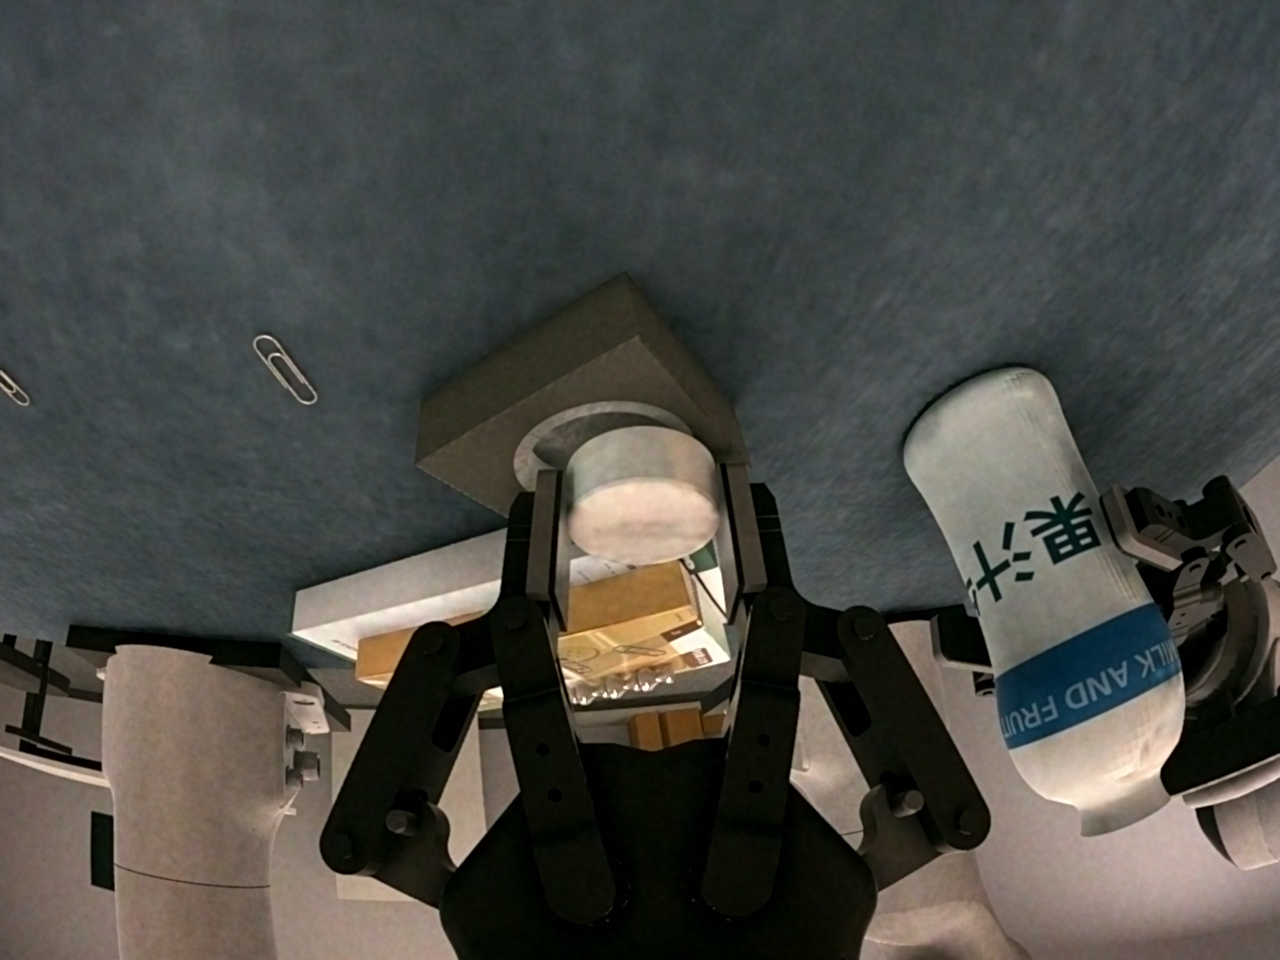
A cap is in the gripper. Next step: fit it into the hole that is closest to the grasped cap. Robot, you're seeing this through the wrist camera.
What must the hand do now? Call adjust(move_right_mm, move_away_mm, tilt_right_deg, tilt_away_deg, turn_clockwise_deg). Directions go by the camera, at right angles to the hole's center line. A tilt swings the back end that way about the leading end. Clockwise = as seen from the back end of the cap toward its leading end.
adjust(-8.9, -4.9, 6, 4, 0)
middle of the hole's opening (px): (605, 462)
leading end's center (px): (640, 475)
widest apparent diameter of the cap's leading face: 149 px
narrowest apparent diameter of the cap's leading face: 91 px
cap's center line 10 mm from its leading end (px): (642, 505)
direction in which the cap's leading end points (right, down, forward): [-0.04, -0.79, 0.61]
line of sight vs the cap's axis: 52 degrees
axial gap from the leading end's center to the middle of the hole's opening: 2.8 mm
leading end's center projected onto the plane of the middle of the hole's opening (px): (639, 467)
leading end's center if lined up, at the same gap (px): (606, 470)
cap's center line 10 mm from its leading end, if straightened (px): (646, 506)
